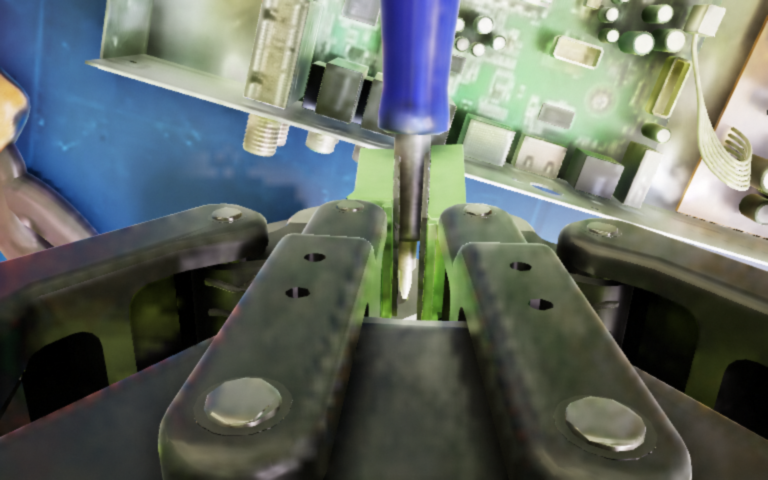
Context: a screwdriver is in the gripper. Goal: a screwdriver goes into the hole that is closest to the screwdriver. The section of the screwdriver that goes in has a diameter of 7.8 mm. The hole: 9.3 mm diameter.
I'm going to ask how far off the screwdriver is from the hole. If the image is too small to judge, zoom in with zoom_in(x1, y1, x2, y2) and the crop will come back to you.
zoom_in(320, 170, 550, 400)
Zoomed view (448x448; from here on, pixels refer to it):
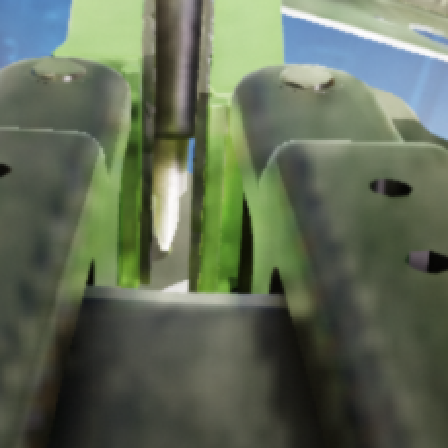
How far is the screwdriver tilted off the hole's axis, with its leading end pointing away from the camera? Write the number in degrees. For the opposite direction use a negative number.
-7
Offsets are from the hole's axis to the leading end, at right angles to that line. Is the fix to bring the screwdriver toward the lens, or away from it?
Away from the lens, 10.9 mm.
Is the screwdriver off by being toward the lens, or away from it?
Toward the lens, 10.9 mm.
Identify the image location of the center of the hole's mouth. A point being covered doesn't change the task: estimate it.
(135, 247)
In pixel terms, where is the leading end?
(164, 249)
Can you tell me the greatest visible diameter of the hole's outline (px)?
73 px
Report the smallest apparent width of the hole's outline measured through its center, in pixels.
31 px
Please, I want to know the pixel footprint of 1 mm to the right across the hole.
7.8
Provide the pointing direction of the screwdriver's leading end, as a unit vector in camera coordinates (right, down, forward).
[-0.04, 0.97, 0.22]
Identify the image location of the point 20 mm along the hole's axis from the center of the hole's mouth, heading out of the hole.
(141, 99)
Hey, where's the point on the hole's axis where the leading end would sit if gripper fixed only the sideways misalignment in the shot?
(136, 211)
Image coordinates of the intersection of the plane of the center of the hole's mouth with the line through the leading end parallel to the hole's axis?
(162, 287)
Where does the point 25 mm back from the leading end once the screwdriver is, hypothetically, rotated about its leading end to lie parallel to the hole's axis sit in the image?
(175, 45)
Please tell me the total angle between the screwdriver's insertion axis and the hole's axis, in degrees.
7 deg
